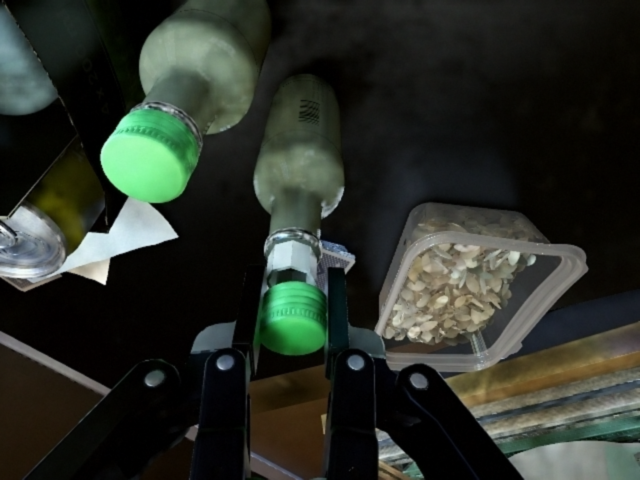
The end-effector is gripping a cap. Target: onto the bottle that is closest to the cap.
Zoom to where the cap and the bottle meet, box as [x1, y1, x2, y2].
[230, 260, 350, 380]
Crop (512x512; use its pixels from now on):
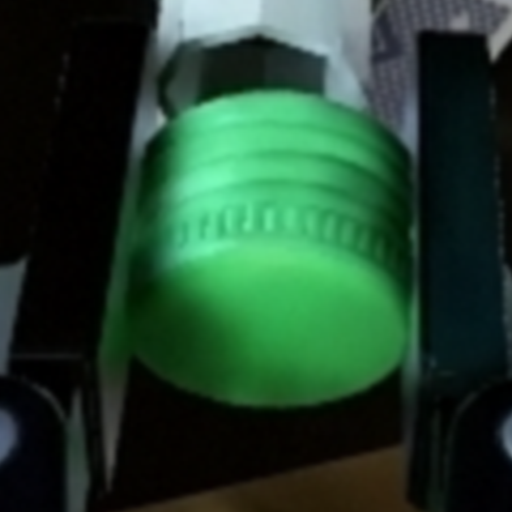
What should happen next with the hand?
Move the cap 2 mm left. Then push it straight on.
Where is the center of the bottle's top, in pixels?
[258, 97]
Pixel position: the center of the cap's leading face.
[278, 171]
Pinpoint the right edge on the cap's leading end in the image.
[418, 179]
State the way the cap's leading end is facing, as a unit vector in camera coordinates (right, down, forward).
[-0.01, -0.69, 0.72]
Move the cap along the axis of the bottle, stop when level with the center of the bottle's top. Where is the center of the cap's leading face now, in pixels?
[283, 100]
